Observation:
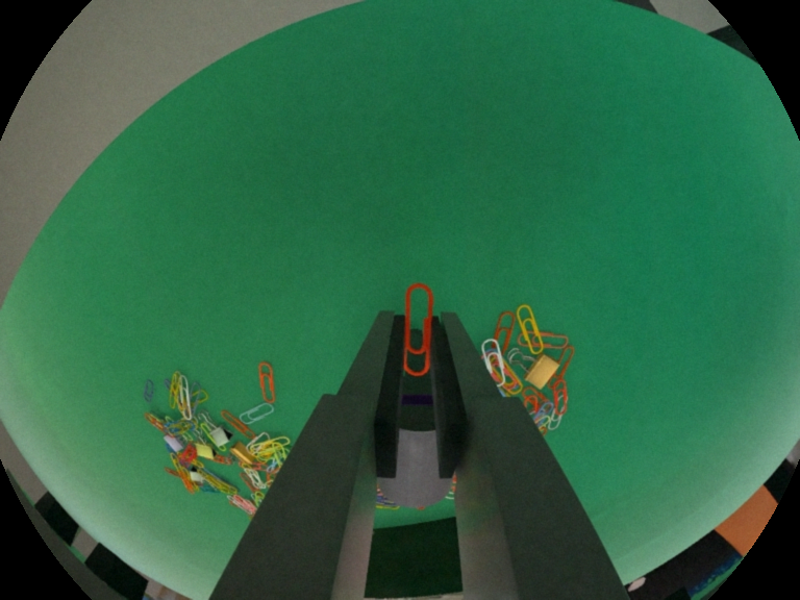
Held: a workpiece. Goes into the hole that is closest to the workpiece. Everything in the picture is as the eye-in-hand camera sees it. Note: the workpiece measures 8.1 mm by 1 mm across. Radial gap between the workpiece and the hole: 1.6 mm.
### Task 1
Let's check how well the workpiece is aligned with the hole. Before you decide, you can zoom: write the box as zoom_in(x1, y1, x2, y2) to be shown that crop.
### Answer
zoom_in(340, 300, 510, 470)
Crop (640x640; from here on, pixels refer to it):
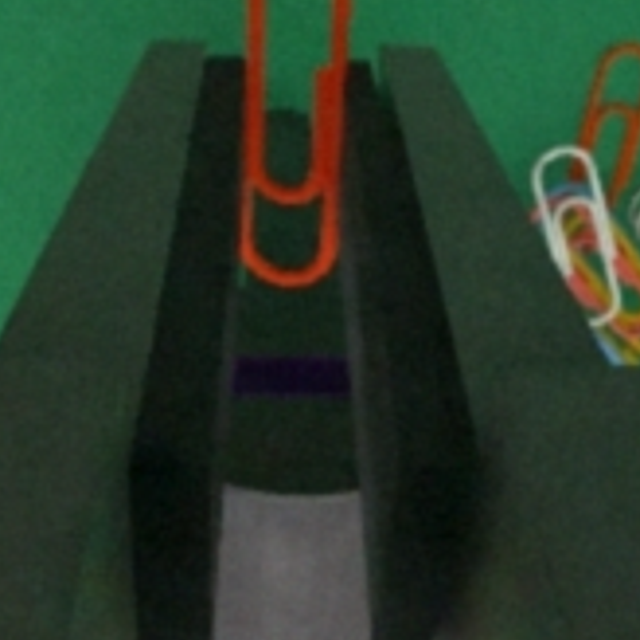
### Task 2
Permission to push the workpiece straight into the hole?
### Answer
No. Roll the workpiece 15.6° anticlockwise, as seen from its back end. Move the workpiece 1.6 mm to the right. Then push it straight in.
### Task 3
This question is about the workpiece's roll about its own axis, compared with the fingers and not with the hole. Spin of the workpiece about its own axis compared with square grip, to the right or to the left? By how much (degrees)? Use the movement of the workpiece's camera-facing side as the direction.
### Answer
left, 14.5°
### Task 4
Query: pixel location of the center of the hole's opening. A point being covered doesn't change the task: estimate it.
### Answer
(299, 376)
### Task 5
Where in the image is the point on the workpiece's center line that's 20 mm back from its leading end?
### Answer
(291, 41)
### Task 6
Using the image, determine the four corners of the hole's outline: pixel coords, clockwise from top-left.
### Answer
(230, 359), (367, 360), (371, 392), (229, 391)
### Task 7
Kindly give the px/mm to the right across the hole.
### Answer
12.3
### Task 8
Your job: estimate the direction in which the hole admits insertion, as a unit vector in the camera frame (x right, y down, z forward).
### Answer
[-0.01, 0.95, 0.31]
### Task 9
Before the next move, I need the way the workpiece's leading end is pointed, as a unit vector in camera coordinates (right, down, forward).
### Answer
[0.00, 0.95, 0.31]
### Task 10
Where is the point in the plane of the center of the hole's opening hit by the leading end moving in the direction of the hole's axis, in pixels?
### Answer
(280, 374)
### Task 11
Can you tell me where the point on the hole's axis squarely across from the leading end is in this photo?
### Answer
(304, 287)
